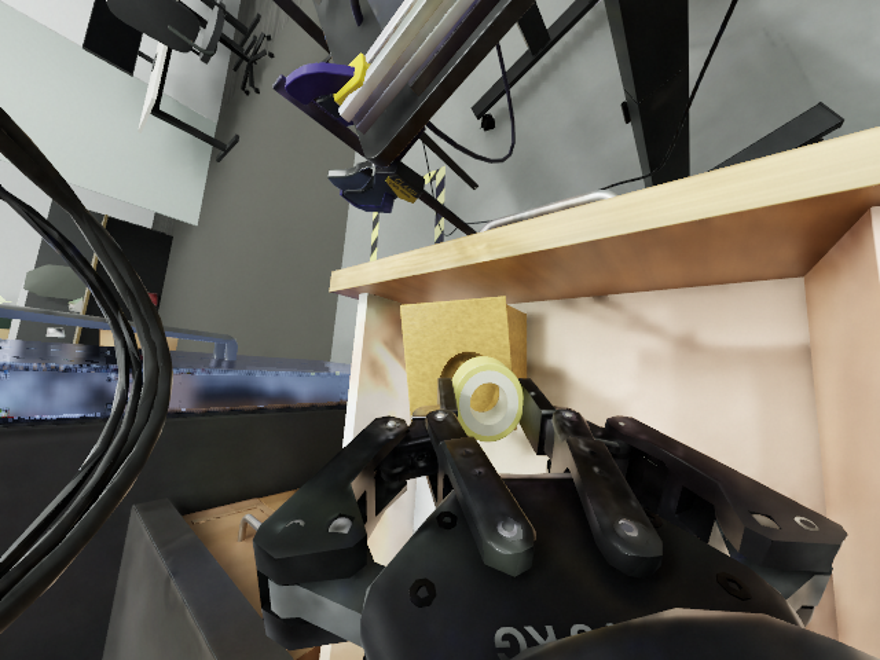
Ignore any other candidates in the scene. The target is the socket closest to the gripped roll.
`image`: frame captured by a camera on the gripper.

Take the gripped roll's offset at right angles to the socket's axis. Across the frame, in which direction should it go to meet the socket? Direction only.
left
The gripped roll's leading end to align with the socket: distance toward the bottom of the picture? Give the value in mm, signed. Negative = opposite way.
1.6
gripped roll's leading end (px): (482, 393)
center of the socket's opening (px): (469, 386)
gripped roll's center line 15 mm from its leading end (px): (488, 403)
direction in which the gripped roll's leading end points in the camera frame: [-0.06, -0.15, 0.99]
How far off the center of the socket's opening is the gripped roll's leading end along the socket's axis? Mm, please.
Hard to tell from nearly end-on: about 11 to 32 mm. A side view would settle it.
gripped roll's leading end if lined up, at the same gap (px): (477, 396)
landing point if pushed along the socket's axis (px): (473, 383)
